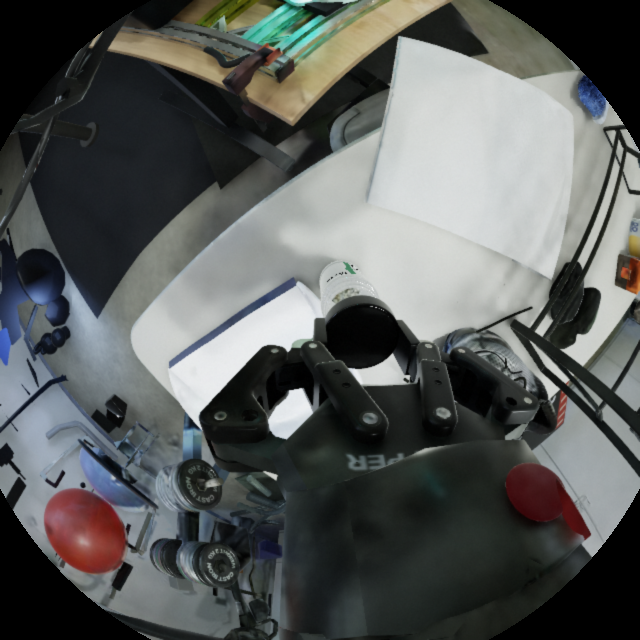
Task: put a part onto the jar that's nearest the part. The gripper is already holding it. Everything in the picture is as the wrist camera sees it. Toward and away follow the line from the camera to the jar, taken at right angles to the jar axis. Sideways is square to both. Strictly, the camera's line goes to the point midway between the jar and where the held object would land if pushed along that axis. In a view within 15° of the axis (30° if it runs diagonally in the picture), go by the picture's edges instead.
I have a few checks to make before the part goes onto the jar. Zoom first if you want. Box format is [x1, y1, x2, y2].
[310, 260, 460, 410]
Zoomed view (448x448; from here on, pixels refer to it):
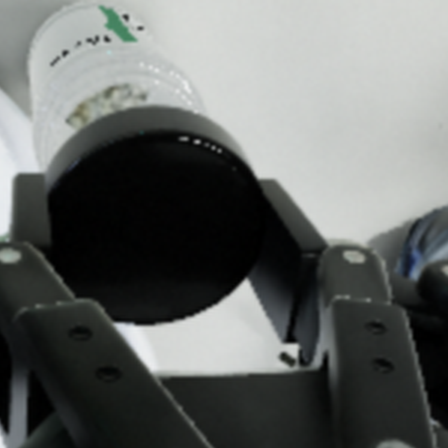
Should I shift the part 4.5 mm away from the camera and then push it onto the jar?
No. That move goes the wrong way. Tilt the part's tail end 4° right and 6° towards the camera, pivoting on its leading end. Shift the part 4.5 mm towards the camera. Then guide it straight on.
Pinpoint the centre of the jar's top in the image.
(129, 156)
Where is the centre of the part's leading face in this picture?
(147, 206)
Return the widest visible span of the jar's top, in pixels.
172 px
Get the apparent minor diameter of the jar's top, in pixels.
159 px
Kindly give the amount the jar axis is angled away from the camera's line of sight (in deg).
22°
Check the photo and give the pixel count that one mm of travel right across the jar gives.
4.0
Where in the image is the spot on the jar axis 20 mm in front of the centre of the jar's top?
(141, 187)
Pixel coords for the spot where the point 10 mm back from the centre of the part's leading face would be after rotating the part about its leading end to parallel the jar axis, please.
(155, 225)
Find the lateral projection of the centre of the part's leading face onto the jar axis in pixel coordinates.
(142, 188)
